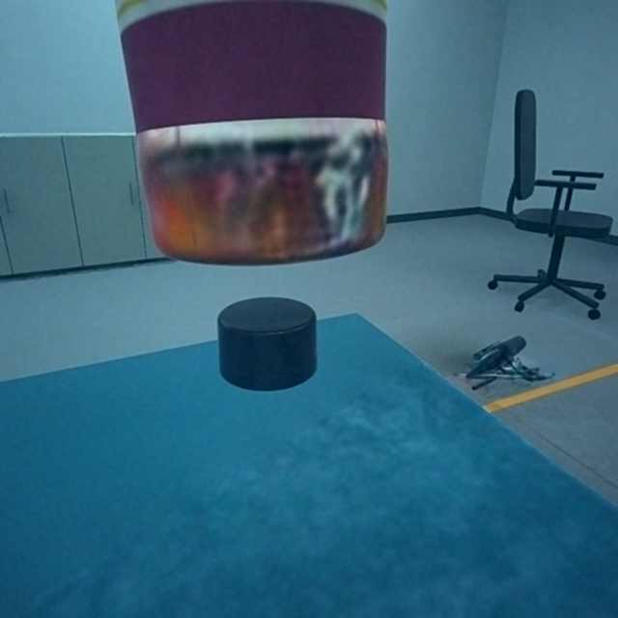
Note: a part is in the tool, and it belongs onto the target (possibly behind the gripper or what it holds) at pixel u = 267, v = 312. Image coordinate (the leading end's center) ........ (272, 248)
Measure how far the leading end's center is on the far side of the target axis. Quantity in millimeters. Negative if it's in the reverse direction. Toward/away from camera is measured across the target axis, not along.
-3.6
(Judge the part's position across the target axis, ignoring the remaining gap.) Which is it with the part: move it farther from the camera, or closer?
Move it farther from the camera, 3.6 mm.
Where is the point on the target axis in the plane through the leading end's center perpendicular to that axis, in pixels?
(265, 245)
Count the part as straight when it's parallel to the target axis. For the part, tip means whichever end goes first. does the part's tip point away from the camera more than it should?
no
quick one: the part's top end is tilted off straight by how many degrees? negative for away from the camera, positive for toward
-5°
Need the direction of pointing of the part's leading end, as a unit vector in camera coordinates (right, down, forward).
[0.05, 0.96, 0.29]
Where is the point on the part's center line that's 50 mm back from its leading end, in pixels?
(258, 51)
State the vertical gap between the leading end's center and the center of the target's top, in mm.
20.7 mm
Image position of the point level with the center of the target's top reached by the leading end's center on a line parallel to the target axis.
(274, 316)
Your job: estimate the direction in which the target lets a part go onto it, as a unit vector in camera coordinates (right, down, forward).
[-0.01, 0.93, 0.37]
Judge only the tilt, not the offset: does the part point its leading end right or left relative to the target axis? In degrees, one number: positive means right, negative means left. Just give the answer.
3
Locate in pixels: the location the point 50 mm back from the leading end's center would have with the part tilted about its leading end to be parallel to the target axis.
(269, 48)
